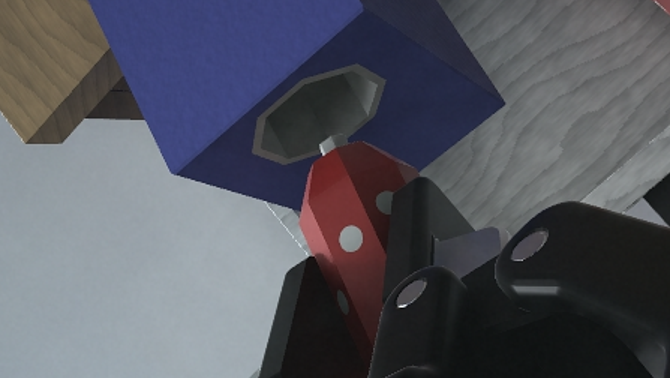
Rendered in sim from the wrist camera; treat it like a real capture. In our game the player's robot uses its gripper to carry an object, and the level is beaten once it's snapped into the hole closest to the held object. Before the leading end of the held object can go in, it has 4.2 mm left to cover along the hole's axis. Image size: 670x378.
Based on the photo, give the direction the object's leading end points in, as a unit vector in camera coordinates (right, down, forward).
[-0.40, -0.86, 0.31]
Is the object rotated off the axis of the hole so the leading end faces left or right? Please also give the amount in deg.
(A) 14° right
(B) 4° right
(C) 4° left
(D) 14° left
B
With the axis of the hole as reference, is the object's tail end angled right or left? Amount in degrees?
Left, 4°
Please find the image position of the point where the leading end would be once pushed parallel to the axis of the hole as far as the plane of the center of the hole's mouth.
[322, 123]
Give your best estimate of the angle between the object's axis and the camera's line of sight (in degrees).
67°
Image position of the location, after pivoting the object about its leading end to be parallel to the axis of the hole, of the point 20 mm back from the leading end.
[380, 227]
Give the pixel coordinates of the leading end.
[331, 141]
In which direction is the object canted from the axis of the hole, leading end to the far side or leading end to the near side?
Near side
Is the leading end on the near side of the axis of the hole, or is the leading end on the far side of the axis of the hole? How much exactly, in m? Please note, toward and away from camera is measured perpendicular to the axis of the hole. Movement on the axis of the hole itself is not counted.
Far side, 0.0028 m
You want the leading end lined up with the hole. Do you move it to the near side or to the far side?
Near side
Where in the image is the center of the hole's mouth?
[319, 116]
